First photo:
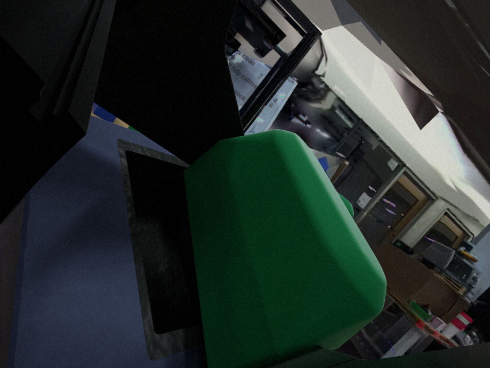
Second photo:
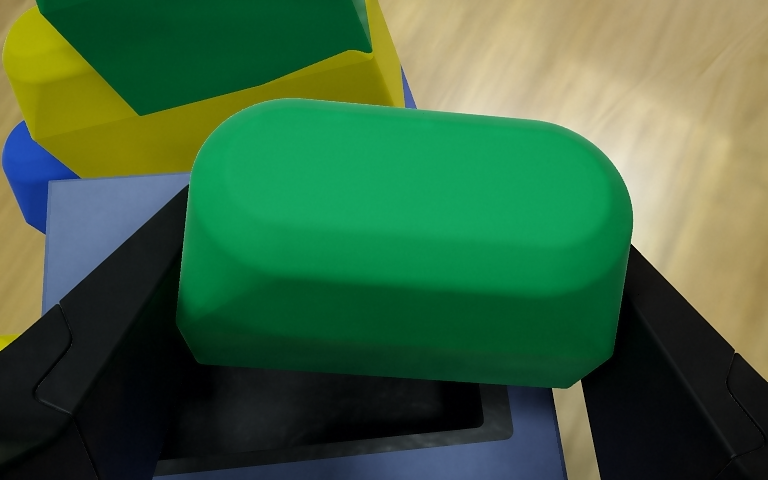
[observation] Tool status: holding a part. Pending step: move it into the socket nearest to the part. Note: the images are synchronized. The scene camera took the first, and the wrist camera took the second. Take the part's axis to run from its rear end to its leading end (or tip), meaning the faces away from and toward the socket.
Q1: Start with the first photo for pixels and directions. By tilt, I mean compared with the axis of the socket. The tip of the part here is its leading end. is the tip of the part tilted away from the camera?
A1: no
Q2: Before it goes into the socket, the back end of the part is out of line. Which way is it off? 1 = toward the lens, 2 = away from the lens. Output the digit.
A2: 2
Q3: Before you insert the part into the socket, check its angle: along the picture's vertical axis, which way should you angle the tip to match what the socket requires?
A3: Down
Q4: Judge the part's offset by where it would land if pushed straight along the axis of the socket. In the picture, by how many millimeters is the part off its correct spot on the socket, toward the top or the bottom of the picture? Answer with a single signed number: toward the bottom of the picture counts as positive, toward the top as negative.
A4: +19 mm
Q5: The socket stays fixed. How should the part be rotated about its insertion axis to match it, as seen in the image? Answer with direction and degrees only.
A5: counterclockwise 9 degrees
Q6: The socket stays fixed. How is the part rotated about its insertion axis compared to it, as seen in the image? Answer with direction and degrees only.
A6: clockwise 9 degrees
